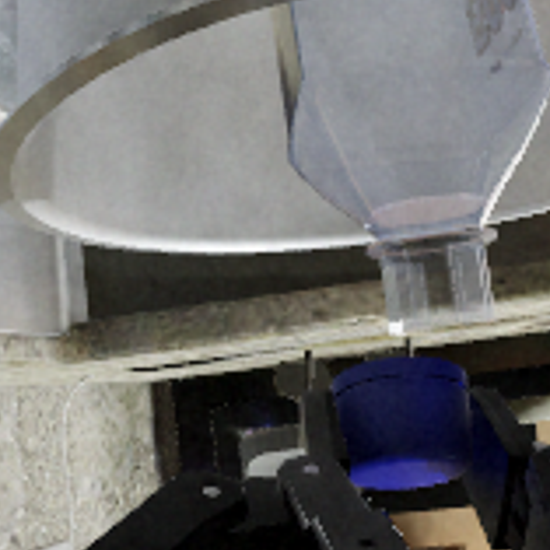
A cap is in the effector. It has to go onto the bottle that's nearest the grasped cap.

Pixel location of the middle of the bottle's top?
(443, 328)
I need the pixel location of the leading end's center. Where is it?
(398, 383)
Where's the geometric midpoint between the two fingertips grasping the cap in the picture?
(396, 423)
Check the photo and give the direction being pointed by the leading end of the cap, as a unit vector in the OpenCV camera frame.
[0.01, -0.91, 0.42]
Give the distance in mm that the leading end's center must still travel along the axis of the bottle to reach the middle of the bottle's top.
11.6 mm
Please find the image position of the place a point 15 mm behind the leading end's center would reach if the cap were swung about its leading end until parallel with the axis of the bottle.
(405, 448)
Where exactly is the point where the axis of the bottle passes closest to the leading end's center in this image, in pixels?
(449, 377)
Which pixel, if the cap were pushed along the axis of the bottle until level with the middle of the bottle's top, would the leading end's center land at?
(392, 333)
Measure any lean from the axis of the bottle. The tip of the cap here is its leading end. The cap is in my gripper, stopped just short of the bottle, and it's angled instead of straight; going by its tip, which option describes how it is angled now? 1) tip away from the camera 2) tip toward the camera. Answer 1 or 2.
1
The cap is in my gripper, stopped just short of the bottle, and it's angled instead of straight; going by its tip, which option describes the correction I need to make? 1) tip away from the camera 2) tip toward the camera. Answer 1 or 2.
2
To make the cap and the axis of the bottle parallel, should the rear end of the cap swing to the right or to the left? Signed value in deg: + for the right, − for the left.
1
